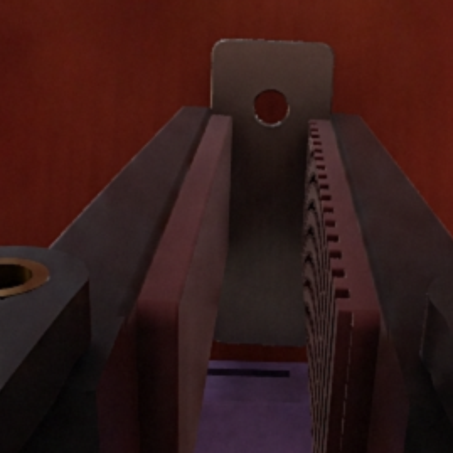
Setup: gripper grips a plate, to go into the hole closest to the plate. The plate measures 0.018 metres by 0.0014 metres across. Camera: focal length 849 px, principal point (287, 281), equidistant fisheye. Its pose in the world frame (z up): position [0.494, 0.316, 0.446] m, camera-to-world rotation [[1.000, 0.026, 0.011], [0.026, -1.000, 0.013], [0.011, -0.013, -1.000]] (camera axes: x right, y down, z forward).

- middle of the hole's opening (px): (229, 372)
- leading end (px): (261, 344)
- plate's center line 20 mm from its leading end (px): (266, 224)
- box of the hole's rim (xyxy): [168, 366, 290, 377]
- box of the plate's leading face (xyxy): [207, 340, 315, 348]
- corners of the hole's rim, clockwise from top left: (171, 366), (290, 370), (290, 377), (168, 373)
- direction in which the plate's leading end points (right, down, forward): [-0.04, 0.94, 0.32]
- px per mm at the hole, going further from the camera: 2.7
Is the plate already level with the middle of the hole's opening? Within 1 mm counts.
no
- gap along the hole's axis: 0.0038 m
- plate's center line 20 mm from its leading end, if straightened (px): (264, 224)
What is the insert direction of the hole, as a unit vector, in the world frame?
[0.00, -0.94, -0.34]
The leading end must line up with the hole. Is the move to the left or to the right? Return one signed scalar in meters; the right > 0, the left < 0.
-0.0051
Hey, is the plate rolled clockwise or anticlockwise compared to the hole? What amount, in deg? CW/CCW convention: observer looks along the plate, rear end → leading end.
1° clockwise
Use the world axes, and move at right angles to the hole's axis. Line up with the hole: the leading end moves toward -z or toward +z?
+z
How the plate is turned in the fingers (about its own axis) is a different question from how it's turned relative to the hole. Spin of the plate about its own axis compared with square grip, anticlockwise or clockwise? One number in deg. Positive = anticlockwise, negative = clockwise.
-1
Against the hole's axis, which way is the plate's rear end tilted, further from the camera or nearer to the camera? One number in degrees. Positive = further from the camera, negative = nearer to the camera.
0
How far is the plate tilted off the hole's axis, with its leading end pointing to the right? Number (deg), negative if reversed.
-1
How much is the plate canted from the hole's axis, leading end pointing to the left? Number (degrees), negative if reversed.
1
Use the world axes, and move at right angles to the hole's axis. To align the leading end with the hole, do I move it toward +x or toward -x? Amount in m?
0.0050 m -x
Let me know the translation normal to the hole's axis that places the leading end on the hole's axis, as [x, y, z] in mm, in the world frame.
[-5.0, -1.0, 2.7]
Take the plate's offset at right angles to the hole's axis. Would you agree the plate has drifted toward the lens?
No
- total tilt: 1°
